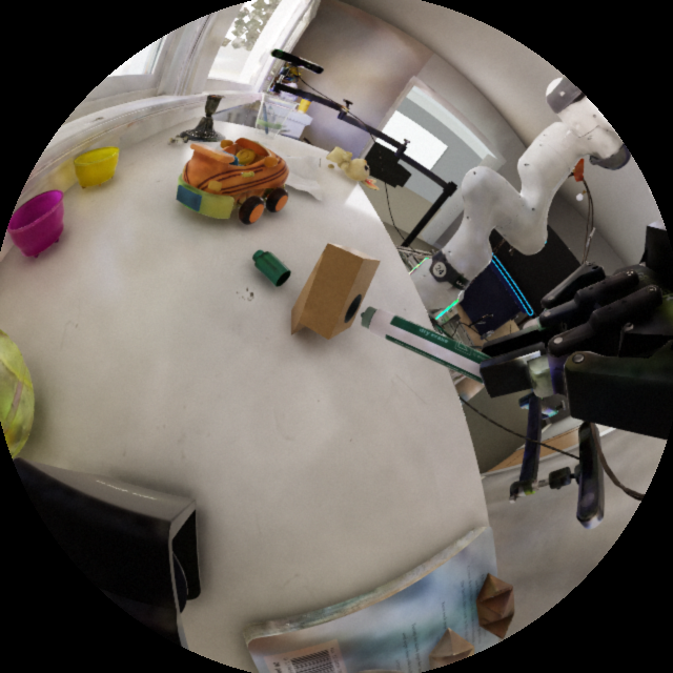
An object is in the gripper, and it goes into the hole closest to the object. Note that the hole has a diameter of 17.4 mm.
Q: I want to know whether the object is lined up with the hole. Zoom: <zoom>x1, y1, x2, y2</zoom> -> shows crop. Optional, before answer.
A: <zoom>310, 250, 450, 390</zoom>
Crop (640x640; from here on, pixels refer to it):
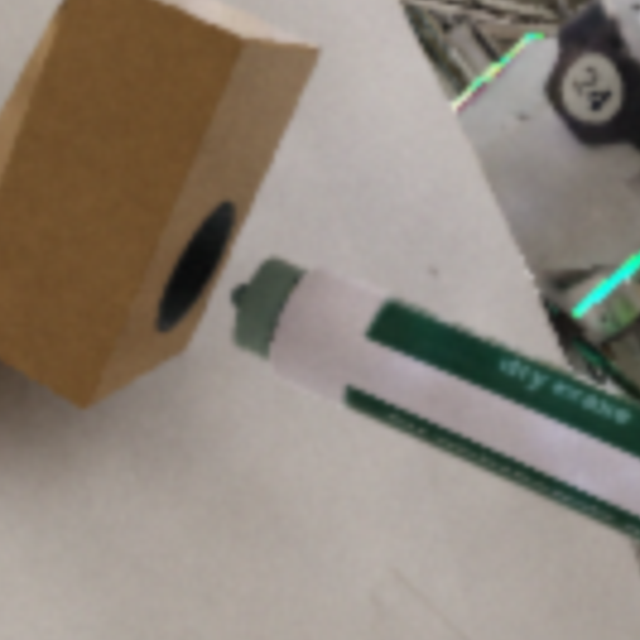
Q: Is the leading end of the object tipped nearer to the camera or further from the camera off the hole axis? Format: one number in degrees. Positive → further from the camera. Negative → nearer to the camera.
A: +8
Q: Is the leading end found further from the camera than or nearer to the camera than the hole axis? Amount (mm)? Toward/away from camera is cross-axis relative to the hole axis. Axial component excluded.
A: Unclear from this view: probably between 3.0 mm nearer and 8.0 mm further. I'd look again from closer, or from another side.
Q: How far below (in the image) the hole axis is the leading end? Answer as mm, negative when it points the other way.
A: +0.6
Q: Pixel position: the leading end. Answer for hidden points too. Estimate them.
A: [232, 292]
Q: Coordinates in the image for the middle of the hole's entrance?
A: [196, 267]
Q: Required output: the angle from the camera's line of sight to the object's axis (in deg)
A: 70
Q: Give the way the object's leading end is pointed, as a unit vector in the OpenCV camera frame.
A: [-0.83, -0.39, 0.40]
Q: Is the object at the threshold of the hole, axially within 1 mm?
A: no
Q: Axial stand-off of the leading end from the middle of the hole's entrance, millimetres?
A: 4.7 mm
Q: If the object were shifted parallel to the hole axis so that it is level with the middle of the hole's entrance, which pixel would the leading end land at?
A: [203, 276]
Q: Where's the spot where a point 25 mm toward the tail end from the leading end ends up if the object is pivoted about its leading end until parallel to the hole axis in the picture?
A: [391, 381]
